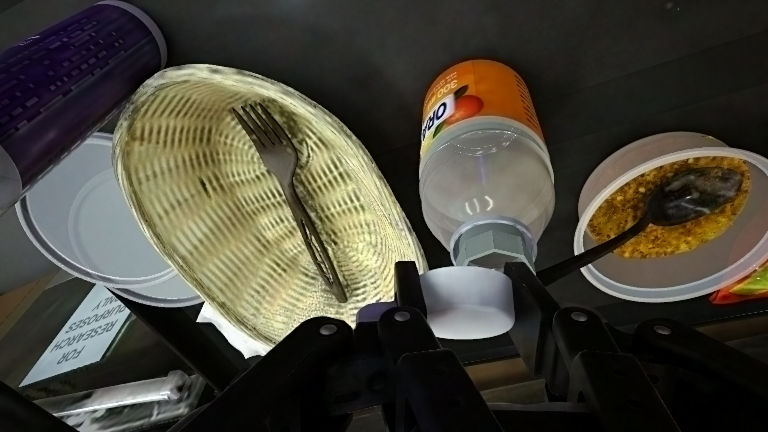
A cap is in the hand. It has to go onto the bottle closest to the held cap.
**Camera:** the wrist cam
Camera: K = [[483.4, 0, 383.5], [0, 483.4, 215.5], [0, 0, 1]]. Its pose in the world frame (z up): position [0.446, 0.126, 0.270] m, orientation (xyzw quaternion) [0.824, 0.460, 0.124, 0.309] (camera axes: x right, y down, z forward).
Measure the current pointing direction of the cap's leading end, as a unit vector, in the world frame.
[-0.32, 0.18, -0.93]

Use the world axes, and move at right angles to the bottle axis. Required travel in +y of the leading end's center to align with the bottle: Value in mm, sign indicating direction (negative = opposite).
7.4

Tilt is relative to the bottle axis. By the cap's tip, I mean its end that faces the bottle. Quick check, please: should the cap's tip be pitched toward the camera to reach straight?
No

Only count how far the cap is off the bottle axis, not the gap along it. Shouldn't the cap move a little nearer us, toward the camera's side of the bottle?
No

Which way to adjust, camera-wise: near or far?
Far.

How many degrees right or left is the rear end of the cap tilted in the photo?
3° left.

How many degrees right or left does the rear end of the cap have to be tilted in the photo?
3° right.

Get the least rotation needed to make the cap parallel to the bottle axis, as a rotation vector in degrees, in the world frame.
[-11, -19, 0]

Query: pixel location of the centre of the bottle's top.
[496, 277]

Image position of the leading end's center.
[461, 285]

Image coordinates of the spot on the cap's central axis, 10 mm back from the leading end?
[462, 314]

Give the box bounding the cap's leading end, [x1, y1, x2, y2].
[411, 265, 512, 303]

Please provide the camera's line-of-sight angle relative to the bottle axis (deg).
46°

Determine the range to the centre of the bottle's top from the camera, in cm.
18.5 cm

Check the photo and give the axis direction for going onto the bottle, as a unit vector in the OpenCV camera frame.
[0.08, -0.62, 0.78]

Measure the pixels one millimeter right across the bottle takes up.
2.8

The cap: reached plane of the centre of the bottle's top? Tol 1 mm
no

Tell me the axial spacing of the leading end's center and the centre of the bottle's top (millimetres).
12.9 mm

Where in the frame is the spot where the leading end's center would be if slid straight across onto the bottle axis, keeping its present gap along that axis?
[499, 304]

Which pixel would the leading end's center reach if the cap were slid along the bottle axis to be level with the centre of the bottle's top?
[459, 259]

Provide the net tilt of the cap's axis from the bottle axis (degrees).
22°
